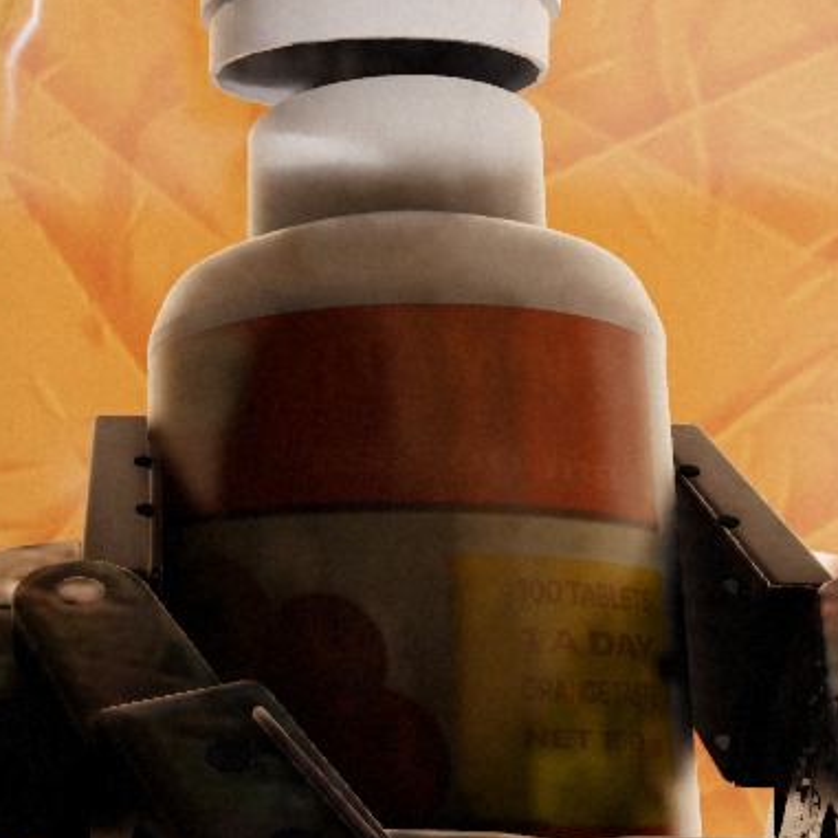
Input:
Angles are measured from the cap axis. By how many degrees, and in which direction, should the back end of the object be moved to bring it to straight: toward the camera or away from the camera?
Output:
12°, away from the camera
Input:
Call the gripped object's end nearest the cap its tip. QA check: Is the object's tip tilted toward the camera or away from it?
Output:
The tip is tilted 12° away from the camera.
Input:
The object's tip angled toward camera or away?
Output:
away
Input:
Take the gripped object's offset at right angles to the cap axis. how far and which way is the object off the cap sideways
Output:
2 mm right
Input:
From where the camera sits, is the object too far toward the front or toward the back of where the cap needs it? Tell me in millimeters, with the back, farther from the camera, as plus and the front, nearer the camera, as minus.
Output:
+4 mm
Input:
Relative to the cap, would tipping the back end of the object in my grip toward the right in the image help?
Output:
No
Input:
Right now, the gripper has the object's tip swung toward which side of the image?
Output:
Left
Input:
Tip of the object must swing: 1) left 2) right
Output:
2
